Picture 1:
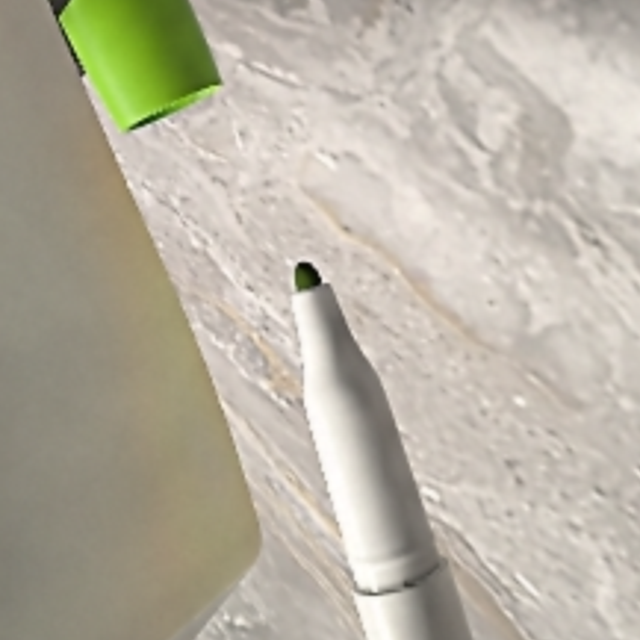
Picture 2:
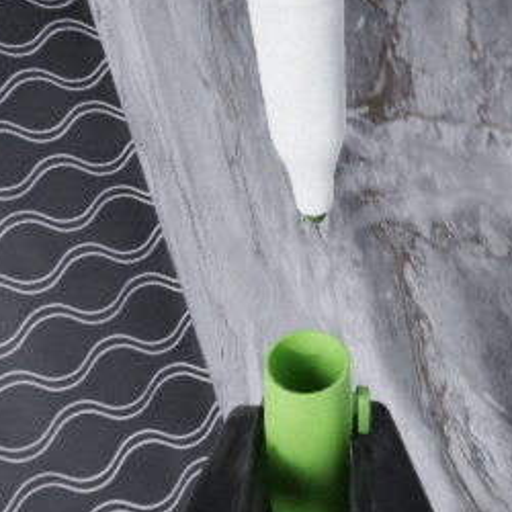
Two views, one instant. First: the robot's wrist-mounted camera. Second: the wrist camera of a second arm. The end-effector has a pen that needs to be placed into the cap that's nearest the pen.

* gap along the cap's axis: 18.5 mm
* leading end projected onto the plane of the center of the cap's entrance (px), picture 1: (218, 86)
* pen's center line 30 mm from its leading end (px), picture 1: (392, 551)
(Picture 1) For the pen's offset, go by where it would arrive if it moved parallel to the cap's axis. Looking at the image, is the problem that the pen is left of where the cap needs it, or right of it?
It's right of it.
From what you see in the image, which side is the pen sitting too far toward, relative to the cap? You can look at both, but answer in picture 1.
The right
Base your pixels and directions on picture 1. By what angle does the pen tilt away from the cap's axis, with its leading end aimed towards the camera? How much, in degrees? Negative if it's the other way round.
-1
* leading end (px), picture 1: (301, 261)
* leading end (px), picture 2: (316, 221)
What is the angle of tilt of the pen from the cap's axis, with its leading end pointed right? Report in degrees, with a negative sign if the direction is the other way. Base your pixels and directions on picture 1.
8
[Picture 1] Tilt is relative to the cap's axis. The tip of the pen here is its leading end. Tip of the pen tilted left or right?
Right
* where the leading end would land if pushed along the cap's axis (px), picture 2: (318, 333)
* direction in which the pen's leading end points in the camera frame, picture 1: [-0.30, -0.95, -0.08]
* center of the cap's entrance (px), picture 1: (172, 108)
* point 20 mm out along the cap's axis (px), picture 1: (263, 296)
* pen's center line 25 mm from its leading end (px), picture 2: (298, 29)
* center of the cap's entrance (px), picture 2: (307, 361)
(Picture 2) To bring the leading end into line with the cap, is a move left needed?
yes
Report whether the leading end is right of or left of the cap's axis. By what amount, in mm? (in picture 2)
right, 1.6 mm
